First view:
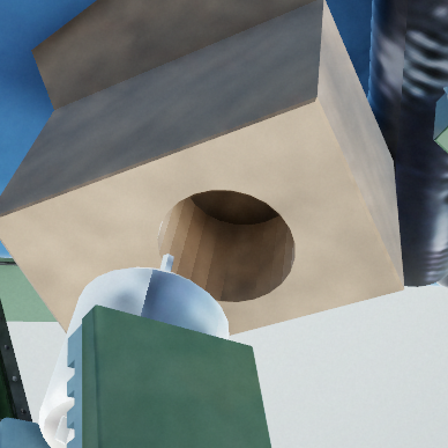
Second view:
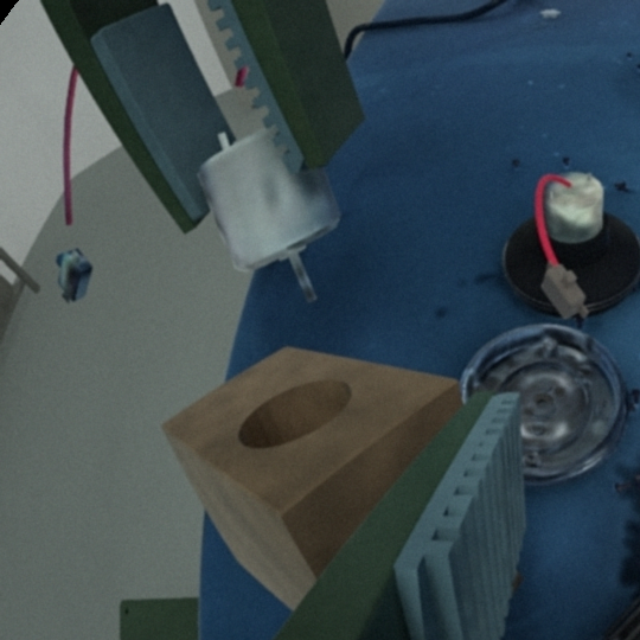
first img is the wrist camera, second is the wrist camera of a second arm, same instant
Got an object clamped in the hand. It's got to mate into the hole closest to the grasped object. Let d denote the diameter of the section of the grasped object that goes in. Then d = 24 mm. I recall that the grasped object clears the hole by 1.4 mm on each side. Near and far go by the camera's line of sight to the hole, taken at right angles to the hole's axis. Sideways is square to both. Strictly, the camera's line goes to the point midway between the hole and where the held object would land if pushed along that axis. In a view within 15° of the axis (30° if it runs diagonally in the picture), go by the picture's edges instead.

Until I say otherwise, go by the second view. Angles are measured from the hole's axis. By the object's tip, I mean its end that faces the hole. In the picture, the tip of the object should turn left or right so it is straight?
left
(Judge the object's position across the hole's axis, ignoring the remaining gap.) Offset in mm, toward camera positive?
-7.4 mm
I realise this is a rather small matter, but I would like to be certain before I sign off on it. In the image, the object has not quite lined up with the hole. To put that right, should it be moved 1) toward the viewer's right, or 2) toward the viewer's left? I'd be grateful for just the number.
2
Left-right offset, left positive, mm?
-11.2 mm
